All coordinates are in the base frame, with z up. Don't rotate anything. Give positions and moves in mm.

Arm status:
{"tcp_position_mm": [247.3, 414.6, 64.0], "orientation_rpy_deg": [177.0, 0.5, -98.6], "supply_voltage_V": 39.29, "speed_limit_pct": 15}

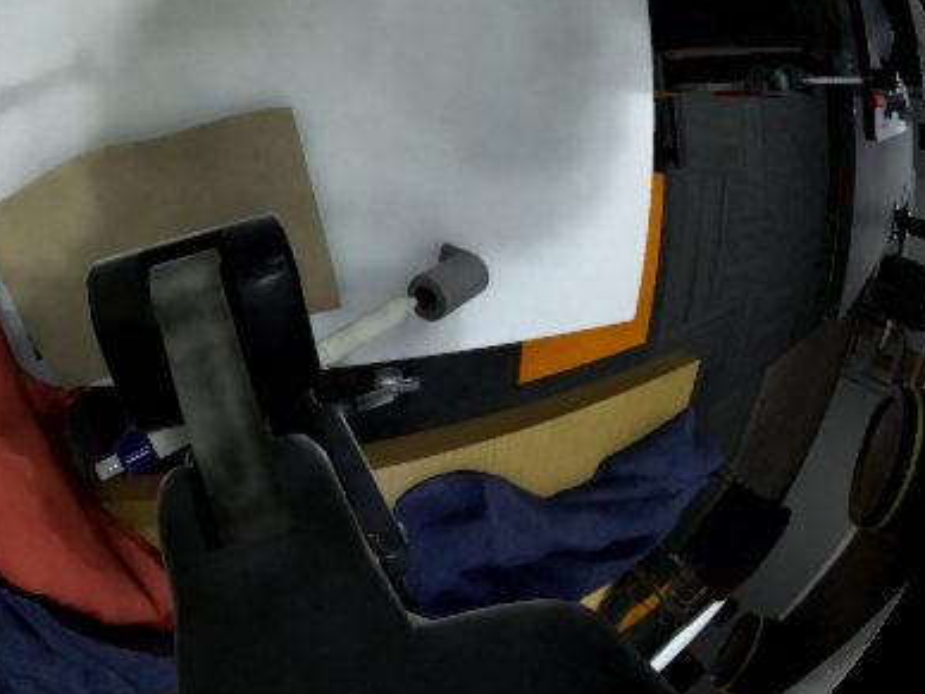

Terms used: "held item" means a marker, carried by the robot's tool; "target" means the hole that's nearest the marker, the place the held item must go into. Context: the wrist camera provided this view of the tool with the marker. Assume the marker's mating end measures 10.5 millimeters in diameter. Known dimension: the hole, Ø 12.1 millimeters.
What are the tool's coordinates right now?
[247.3, 414.6, 64.0]
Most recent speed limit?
15%
